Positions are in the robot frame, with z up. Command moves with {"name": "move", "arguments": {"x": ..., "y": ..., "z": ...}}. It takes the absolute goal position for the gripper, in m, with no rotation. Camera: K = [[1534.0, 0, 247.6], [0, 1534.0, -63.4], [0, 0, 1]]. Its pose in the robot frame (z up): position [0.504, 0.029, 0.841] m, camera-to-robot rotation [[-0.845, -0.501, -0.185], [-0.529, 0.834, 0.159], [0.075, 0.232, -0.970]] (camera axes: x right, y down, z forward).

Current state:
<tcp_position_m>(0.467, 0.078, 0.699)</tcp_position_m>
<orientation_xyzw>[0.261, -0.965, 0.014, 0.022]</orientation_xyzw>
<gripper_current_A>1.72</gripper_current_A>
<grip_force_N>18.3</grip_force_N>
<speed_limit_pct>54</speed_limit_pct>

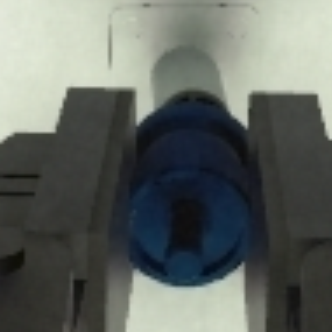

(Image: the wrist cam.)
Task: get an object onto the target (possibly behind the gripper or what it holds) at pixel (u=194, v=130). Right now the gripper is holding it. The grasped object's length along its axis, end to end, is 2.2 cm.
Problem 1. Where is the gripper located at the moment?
(0.467, 0.078, 0.699)
